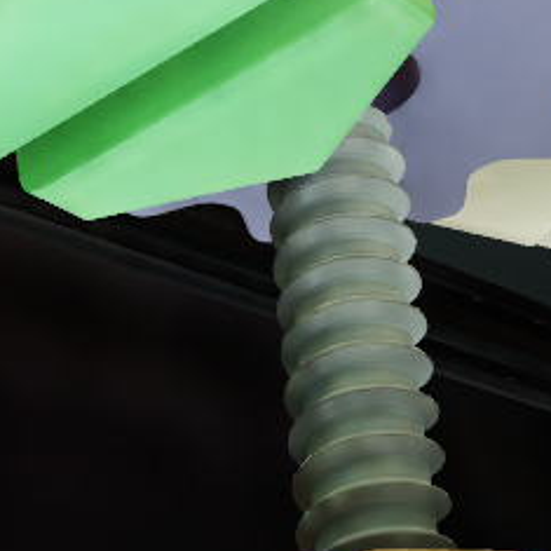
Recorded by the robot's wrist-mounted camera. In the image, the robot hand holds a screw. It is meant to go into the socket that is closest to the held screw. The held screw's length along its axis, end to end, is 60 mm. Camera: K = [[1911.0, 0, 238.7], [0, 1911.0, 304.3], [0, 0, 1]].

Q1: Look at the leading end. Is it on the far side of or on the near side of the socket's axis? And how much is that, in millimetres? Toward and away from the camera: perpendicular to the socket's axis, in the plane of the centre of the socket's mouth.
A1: 0.3 mm to the near side
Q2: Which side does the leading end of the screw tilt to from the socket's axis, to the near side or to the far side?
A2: Far side
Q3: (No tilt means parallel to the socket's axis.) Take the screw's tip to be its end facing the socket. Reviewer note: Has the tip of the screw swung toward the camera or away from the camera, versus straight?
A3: The tip has swung 5° away from the camera.
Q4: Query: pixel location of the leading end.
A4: (327, 134)
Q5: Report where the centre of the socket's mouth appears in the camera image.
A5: (343, 85)
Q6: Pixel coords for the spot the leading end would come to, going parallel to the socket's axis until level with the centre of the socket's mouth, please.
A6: (320, 87)
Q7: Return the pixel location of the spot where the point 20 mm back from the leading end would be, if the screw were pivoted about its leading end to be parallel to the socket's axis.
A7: (357, 341)
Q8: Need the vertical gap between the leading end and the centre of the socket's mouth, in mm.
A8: 4.9
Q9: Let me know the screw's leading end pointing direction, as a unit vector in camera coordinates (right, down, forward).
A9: [-0.06, -0.84, 0.54]
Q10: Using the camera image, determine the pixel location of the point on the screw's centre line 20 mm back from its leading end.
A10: (348, 332)
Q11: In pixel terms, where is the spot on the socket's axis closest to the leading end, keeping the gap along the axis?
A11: (350, 132)
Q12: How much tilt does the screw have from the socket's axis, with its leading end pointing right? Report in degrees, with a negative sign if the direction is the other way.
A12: 2
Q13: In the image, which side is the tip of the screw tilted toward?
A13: Right
